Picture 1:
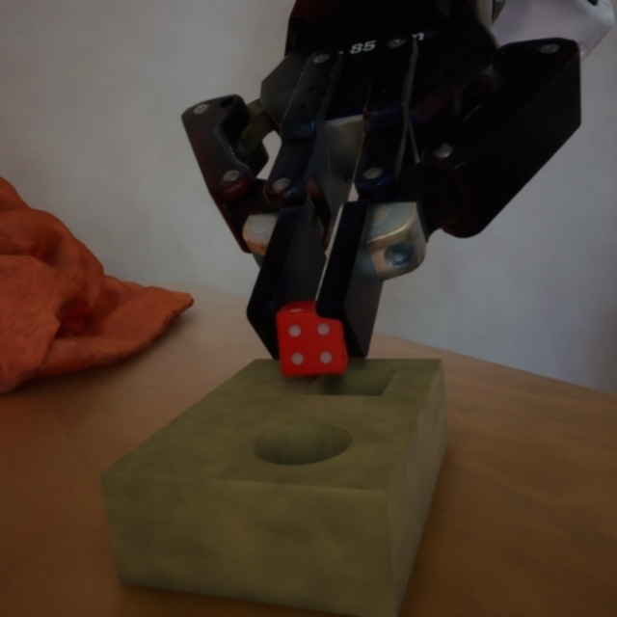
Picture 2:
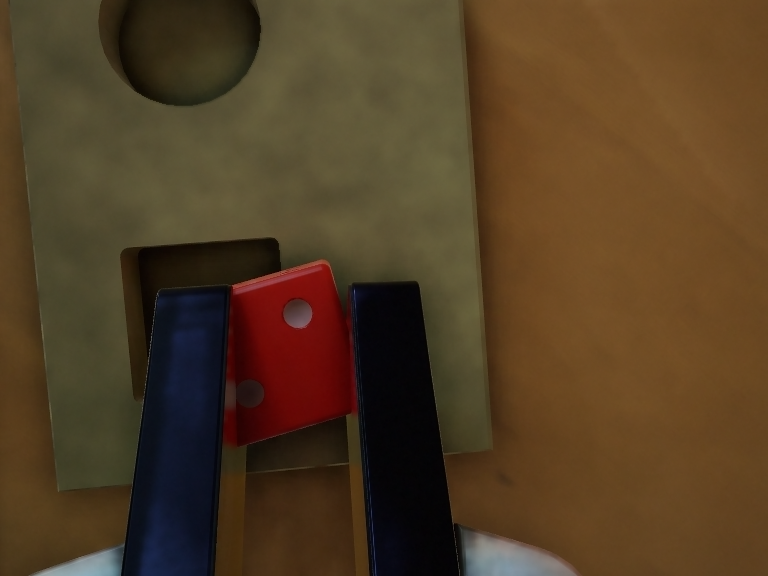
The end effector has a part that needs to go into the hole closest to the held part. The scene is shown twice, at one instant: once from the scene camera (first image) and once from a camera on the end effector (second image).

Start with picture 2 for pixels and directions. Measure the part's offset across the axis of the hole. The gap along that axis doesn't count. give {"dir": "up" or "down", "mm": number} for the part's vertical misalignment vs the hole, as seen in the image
{"dir": "down", "mm": 2}
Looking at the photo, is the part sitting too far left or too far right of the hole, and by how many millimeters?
Too far right, 9 mm
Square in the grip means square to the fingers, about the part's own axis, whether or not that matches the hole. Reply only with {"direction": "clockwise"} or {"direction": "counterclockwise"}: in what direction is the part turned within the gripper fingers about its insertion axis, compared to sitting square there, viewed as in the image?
{"direction": "counterclockwise"}
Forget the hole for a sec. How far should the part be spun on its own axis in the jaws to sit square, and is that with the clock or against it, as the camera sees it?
15 degrees with the clock
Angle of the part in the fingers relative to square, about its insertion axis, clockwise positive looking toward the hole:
-15°
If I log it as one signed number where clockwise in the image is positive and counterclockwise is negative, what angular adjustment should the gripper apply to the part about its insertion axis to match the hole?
12°
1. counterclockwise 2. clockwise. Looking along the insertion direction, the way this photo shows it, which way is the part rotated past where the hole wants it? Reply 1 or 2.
1
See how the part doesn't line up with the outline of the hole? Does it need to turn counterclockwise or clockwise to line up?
clockwise
